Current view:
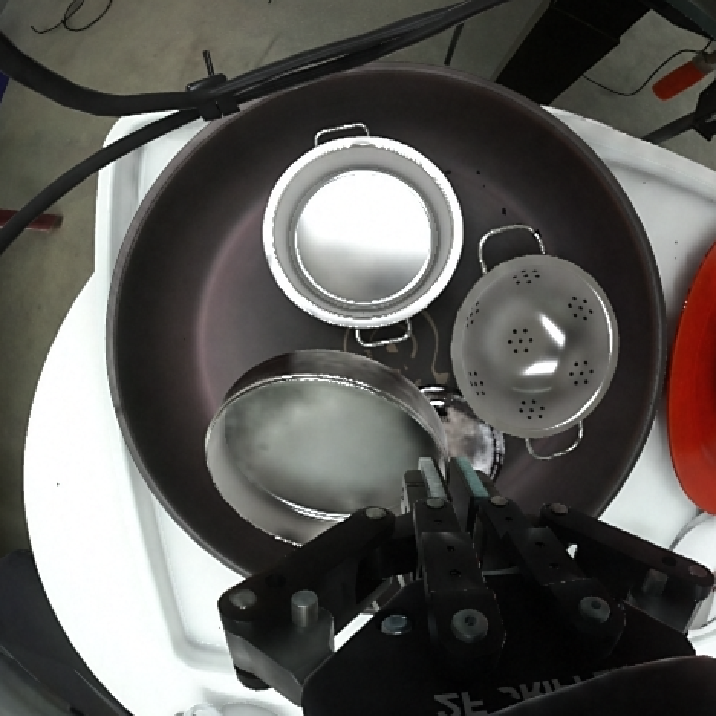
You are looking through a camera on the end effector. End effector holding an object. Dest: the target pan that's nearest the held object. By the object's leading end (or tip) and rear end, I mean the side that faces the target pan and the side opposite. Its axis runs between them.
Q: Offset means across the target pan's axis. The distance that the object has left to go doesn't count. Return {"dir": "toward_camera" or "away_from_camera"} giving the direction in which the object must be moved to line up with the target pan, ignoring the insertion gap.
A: {"dir": "toward_camera"}
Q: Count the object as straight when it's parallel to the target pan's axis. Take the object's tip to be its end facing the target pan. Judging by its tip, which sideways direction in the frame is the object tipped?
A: Right
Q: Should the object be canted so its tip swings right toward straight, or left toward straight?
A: Left
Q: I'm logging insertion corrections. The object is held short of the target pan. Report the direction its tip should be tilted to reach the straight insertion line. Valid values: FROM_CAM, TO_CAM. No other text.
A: FROM_CAM
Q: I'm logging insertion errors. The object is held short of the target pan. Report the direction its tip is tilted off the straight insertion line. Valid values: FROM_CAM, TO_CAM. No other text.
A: TO_CAM
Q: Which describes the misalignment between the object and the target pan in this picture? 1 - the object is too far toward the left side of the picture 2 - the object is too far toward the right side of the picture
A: 1
